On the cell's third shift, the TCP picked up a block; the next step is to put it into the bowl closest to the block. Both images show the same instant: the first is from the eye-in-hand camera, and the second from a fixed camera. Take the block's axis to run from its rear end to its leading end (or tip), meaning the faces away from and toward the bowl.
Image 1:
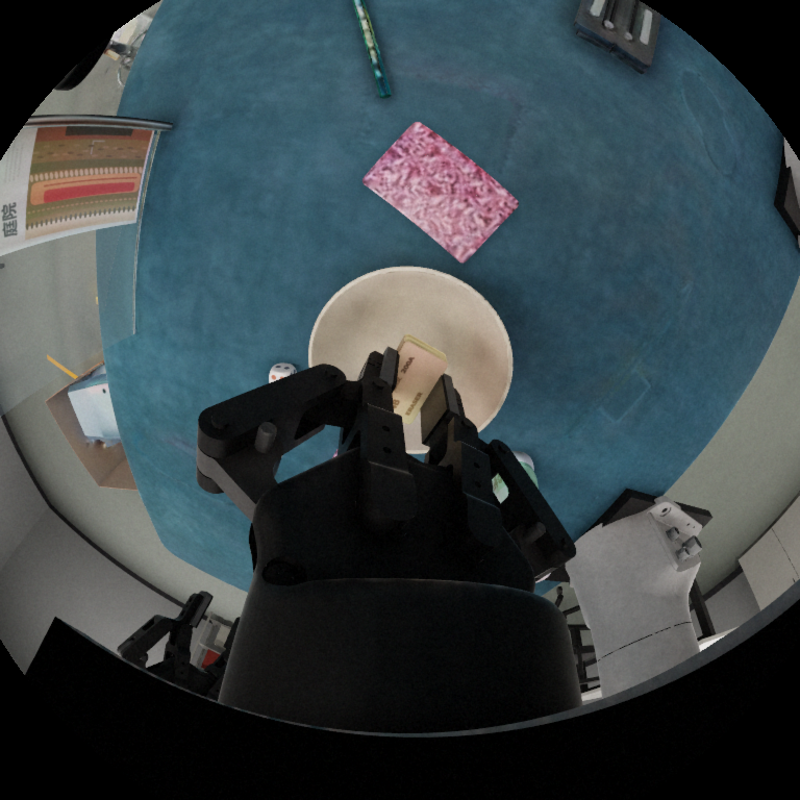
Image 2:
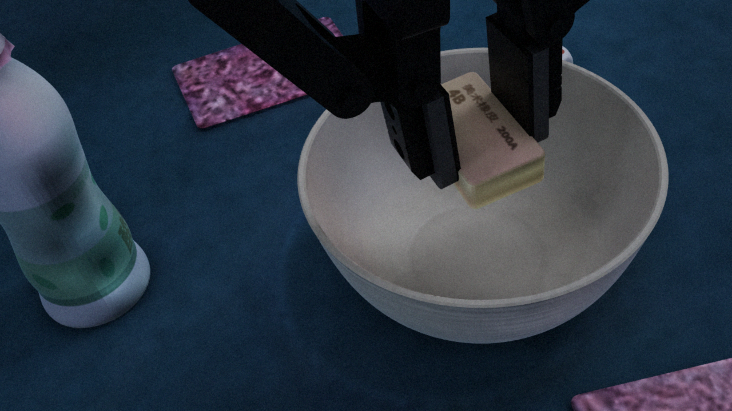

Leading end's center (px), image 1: (408, 375)
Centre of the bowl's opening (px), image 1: (407, 372)
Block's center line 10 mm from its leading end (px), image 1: (408, 383)
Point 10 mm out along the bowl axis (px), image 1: (405, 381)
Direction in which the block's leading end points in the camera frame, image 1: [0.01, -0.49, 0.87]
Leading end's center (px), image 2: (475, 151)
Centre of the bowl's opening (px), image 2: (476, 156)
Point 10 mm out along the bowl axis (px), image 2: (476, 133)
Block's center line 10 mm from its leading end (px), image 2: (473, 130)
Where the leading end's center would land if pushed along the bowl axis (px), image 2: (475, 157)
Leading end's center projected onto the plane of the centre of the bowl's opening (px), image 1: (408, 373)
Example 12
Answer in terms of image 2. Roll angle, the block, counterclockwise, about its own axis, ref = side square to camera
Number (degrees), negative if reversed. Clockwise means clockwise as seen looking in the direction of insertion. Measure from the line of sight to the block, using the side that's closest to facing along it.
27
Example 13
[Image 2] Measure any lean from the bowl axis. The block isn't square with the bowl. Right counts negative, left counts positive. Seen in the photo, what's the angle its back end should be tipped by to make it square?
-2°
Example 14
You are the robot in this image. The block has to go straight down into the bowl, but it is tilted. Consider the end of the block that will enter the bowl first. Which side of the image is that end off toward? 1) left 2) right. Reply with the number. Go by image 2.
2
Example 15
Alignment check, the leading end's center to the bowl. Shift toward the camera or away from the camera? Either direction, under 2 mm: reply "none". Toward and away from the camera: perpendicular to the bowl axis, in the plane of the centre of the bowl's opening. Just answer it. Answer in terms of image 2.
none
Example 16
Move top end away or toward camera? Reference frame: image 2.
away
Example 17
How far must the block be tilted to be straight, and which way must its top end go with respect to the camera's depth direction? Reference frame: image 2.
6 degrees, top end away from the camera
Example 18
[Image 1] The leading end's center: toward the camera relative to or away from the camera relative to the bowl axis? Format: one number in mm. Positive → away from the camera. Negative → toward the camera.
0
